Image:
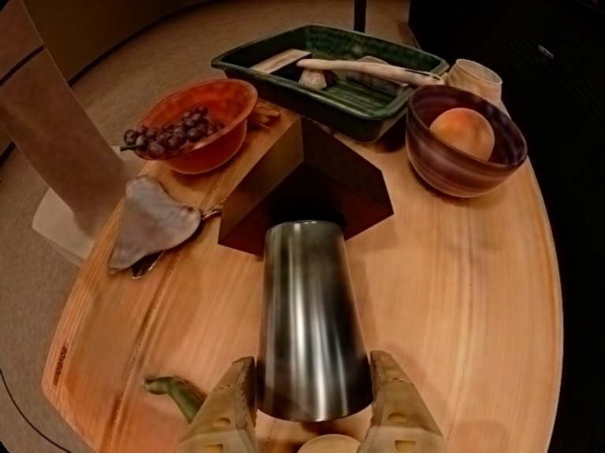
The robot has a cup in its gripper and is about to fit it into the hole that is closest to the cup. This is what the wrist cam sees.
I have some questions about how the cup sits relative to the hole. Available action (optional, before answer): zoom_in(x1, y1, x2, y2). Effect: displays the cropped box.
zoom_in(60, 90, 420, 450)
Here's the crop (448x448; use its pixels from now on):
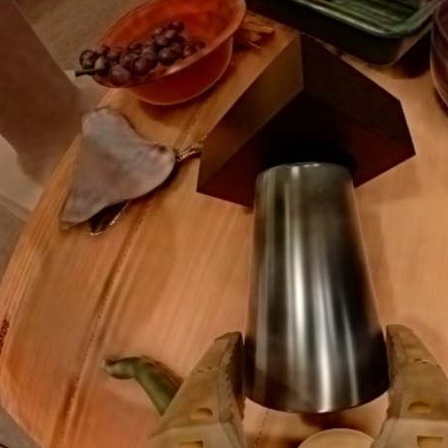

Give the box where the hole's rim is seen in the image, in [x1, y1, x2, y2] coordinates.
[259, 143, 357, 194]

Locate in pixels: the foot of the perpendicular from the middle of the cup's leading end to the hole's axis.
(309, 183)

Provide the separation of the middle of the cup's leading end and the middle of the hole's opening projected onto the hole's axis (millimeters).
7.1

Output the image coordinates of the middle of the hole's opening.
(308, 172)

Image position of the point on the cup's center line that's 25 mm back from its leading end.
(306, 223)

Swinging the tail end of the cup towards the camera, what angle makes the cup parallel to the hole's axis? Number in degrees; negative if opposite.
15

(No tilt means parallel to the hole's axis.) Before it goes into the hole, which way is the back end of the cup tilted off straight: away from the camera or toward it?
The back end is tilted 15° away from the camera.

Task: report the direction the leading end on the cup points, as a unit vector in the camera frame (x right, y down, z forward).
[-0.05, -0.96, 0.27]

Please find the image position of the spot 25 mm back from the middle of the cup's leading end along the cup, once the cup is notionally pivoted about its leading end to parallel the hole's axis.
(305, 219)

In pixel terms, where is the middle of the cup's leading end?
(303, 174)

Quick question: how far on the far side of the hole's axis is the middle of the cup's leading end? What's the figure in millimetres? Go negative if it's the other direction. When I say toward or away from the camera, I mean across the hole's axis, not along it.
-10.0

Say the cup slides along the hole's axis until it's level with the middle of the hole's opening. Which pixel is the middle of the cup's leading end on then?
(302, 162)
